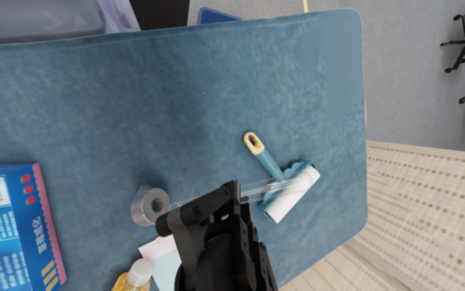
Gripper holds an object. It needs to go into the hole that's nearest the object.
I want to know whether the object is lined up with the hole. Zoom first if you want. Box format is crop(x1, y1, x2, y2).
crop(110, 180, 210, 280)
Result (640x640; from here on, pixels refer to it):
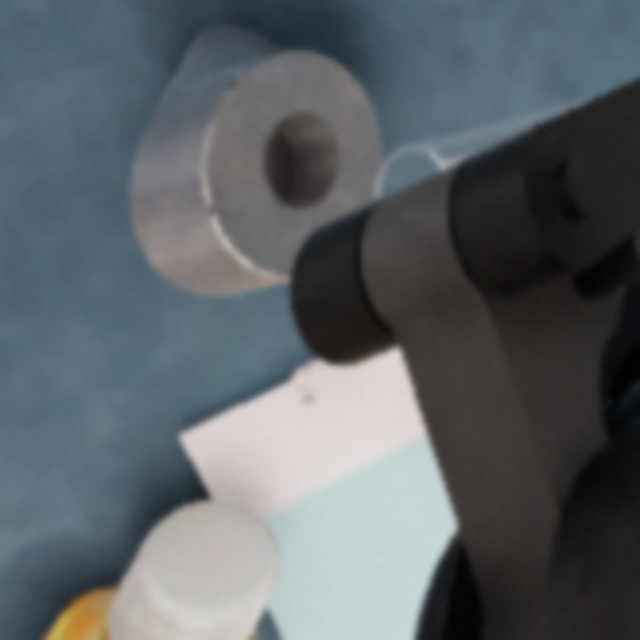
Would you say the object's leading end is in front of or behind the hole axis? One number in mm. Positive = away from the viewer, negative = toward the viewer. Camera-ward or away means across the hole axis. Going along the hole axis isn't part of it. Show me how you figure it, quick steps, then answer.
Leading end at x=411, y=189, hole at x=303, y=158
Gap along the axis ≈ 33.0 mm
Pushed straight in, it lands at x=307, y=216
Its miss has a component of 2.4 px toward the viewer
Scale that way ≈ 3.36 px/mm
Offset = 2.4 / 3.36 = 0.7 mm
Final answer: -0.7
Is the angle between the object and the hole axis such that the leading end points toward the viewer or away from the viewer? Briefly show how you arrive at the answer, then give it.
If it were straight, the object would be seen about 48° from end-on
It's seen about 38° from end-on
Its tail end leans 48 - 38 = 10° toward the viewer, so its leading end points away from the viewer
Final answer: Away
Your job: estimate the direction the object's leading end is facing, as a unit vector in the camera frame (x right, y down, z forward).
[-0.82, 0.34, 0.46]
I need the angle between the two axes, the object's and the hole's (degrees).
10°
